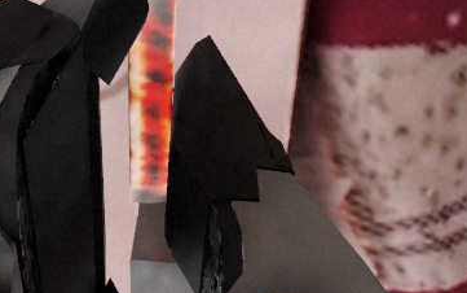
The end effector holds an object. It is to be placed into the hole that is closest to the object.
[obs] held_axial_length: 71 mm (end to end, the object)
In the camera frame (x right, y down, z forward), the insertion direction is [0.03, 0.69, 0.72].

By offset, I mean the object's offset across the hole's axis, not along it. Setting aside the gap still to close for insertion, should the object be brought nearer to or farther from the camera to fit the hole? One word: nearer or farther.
farther
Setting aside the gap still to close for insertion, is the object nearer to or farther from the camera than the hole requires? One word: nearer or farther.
nearer
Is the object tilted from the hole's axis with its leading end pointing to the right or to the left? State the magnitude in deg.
Left, 0.5°
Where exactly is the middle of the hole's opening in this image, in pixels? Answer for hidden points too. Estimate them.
[190, 222]
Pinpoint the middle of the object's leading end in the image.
[149, 201]
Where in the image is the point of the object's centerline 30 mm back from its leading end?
[151, 63]
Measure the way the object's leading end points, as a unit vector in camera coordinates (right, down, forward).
[0.02, 0.70, 0.71]
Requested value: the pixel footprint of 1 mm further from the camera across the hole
4.5
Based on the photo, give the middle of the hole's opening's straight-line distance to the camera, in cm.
15.3 cm
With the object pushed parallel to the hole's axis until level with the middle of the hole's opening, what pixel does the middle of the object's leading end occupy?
[149, 229]
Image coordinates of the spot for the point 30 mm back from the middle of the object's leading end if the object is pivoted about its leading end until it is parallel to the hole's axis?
[149, 64]
